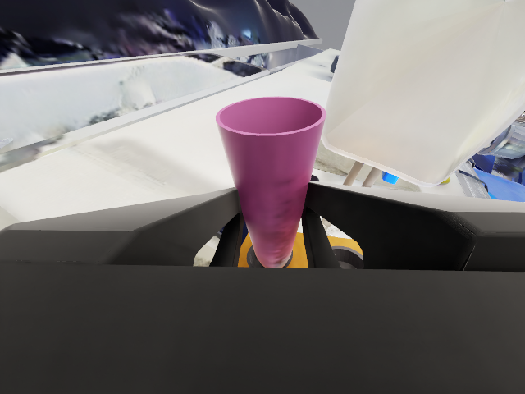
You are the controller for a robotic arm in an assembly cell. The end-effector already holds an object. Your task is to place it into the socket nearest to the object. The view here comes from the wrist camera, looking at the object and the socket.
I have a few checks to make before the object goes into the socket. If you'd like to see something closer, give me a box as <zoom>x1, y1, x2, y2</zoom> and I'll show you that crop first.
<zoom>180, 110, 400, 330</zoom>
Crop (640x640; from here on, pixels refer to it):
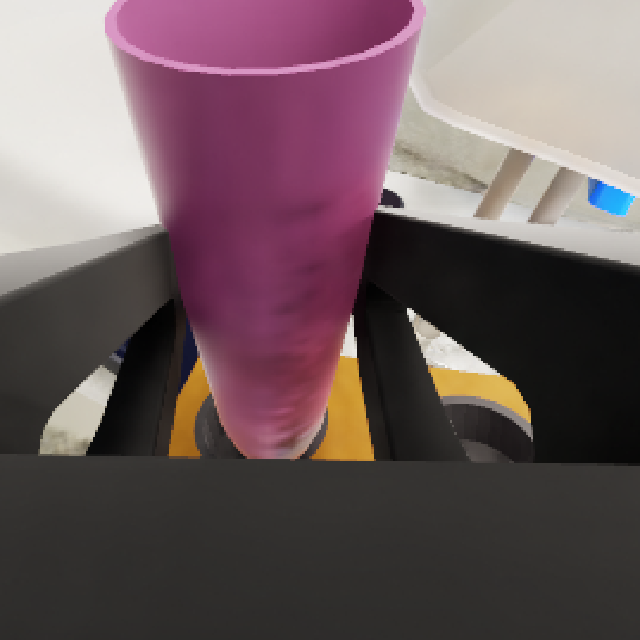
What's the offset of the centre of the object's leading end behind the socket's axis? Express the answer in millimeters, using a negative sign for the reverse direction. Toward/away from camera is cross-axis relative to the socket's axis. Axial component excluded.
-6
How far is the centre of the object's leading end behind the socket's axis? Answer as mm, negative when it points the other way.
-6
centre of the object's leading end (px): [271, 427]
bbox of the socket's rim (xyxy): [203, 375, 318, 471]
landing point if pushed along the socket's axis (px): [274, 439]
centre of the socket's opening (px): [260, 419]
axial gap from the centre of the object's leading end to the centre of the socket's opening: 4 mm
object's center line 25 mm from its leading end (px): [270, 347]
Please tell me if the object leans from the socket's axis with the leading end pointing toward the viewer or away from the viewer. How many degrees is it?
6° away
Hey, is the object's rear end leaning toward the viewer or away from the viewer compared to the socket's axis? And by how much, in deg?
6° toward
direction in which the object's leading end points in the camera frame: [0.04, 0.76, 0.65]
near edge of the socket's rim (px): [272, 469]
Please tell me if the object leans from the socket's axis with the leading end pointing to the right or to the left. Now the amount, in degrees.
7° left
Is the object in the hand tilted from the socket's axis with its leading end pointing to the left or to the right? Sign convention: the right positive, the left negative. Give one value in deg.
-7
